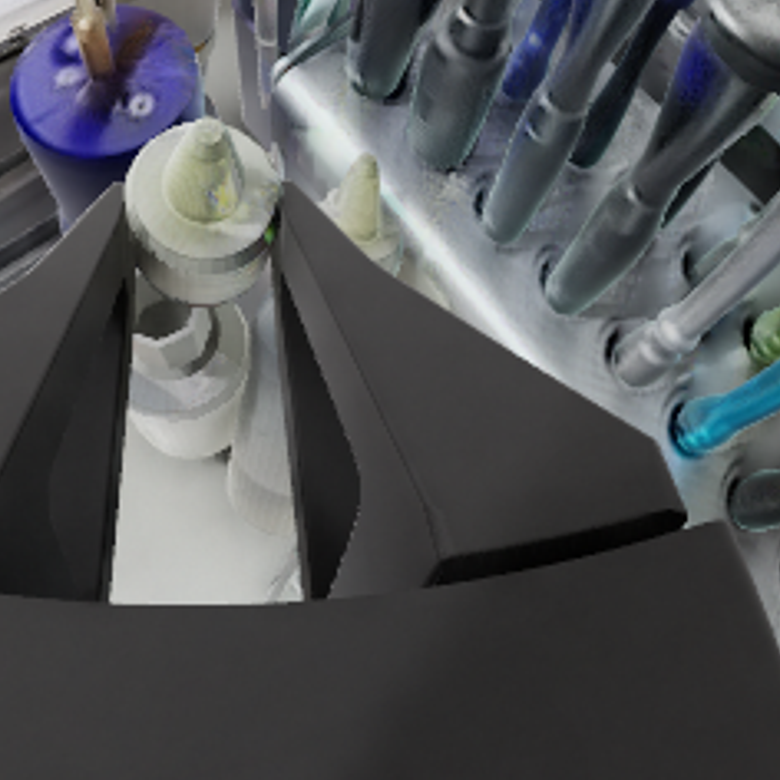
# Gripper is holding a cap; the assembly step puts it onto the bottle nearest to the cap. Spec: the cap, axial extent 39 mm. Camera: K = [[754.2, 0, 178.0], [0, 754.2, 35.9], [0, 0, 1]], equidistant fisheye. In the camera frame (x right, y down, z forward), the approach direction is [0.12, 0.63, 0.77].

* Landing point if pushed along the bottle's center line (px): [212, 292]
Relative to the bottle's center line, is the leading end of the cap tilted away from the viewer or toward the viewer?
Away
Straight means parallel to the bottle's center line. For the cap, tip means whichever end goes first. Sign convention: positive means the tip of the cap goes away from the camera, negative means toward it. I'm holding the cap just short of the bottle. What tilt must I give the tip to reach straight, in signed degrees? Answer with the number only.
-5
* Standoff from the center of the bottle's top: 25.3 mm
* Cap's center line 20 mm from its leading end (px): [200, 192]
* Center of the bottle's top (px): [156, 303]
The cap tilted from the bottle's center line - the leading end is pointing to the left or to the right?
Left
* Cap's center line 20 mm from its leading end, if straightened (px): [186, 184]
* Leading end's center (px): [200, 241]
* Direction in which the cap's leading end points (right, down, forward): [0.02, 0.58, 0.81]
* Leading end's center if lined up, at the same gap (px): [133, 253]
